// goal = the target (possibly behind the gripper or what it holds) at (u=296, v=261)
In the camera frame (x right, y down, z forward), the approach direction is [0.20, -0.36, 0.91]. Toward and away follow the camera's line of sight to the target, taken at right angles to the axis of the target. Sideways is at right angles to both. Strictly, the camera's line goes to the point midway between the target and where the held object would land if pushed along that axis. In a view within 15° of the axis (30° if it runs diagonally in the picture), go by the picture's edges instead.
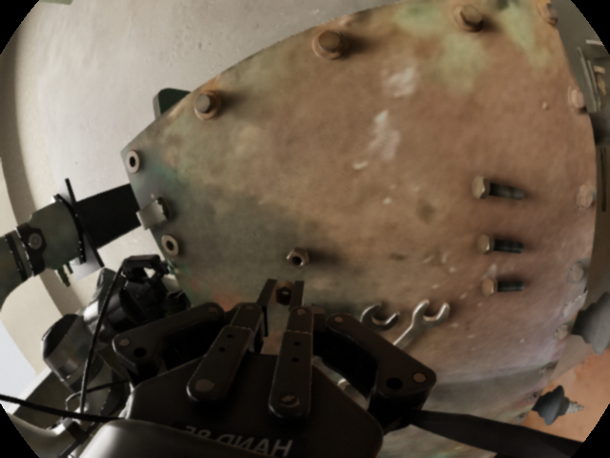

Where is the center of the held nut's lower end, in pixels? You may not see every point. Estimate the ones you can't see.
(286, 289)
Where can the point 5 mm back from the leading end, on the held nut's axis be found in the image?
(285, 293)
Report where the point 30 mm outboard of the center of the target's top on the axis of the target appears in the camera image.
(286, 283)
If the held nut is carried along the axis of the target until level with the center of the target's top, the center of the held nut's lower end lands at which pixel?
(295, 270)
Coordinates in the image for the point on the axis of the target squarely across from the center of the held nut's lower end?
(287, 279)
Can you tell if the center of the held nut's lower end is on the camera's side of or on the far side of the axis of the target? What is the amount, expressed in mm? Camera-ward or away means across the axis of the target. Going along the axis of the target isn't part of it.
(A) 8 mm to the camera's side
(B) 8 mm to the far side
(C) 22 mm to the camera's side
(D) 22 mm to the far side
B
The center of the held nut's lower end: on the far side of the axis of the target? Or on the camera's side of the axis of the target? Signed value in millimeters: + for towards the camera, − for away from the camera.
-8
